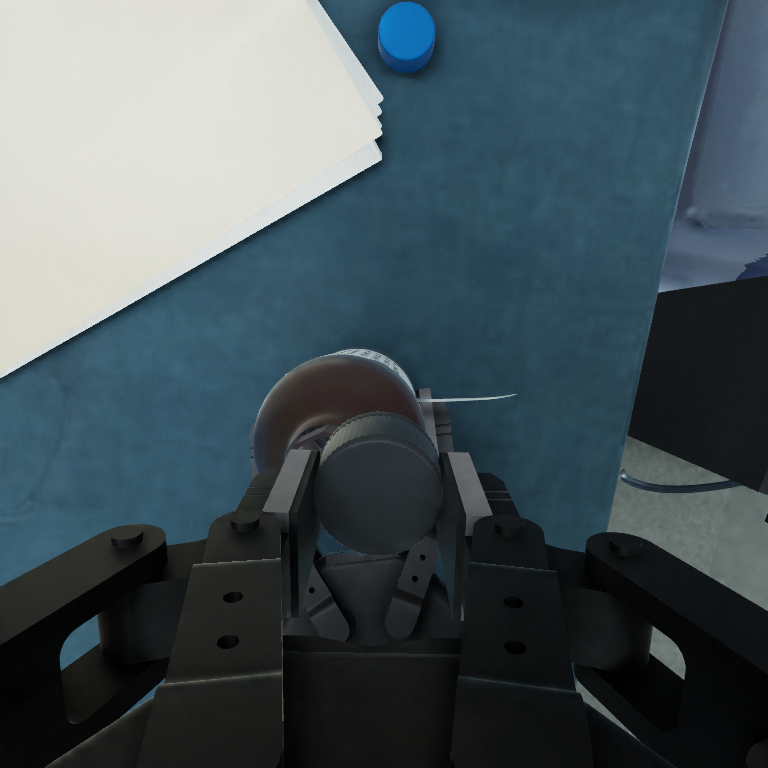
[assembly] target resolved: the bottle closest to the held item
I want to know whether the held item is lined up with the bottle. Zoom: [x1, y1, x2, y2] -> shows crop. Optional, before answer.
[210, 290, 570, 650]
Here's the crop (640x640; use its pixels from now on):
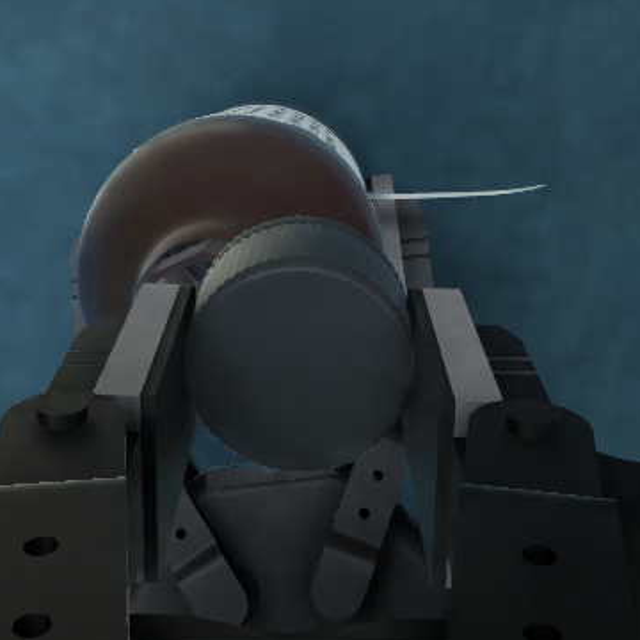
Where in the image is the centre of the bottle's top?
[206, 323]
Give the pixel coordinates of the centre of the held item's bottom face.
[302, 316]
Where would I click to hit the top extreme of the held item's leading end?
[301, 214]
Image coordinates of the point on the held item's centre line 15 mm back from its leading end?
[299, 358]
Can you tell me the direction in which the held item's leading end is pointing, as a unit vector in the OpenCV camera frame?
[0.01, -0.24, 0.97]
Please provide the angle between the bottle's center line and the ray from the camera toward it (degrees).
13.5 degrees
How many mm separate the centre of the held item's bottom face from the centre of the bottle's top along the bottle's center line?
Hard to tell when looking along the axis: about 23 to 44 mm. A side view would settle it.
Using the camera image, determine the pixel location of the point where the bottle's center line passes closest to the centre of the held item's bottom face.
[187, 365]
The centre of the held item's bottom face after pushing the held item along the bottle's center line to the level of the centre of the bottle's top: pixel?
[305, 281]
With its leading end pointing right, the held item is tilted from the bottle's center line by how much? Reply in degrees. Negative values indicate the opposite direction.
0.2
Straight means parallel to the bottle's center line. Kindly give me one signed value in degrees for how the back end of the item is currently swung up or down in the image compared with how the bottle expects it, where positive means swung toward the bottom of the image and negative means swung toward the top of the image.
+9.3°
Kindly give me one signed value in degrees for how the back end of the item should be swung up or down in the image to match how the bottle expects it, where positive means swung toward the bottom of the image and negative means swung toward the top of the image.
-9.3°
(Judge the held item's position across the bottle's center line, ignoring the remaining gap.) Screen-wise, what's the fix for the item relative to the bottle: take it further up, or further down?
Take it further down on the screen.
